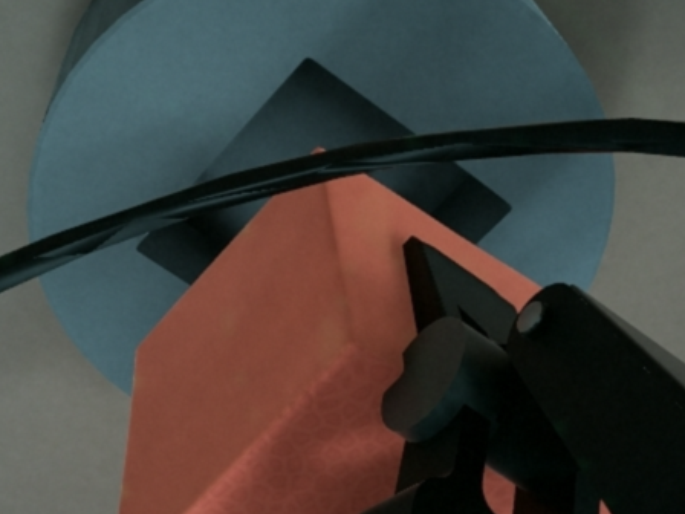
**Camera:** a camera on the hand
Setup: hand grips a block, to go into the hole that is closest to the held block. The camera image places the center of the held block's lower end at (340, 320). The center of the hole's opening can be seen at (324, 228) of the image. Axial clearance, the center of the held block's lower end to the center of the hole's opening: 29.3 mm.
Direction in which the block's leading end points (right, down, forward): [-0.06, -0.49, 0.87]
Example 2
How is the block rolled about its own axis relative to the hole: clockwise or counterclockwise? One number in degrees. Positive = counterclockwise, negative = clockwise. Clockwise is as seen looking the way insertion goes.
+2
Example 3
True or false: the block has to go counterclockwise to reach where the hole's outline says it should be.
False.
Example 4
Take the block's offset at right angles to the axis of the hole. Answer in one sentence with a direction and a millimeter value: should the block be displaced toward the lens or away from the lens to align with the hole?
It should be displaced 4.1 mm toward the lens.
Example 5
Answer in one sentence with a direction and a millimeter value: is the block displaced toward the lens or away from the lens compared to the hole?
It is displaced 4.1 mm away from the lens.
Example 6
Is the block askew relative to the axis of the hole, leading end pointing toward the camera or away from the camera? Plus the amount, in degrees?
1° toward
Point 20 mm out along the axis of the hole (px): (332, 278)
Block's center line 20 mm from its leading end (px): (352, 385)
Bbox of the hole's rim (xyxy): [133, 51, 514, 378]
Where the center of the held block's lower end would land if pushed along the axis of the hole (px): (327, 243)
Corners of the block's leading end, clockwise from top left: (318, 136), (548, 291), (359, 471), (133, 349)
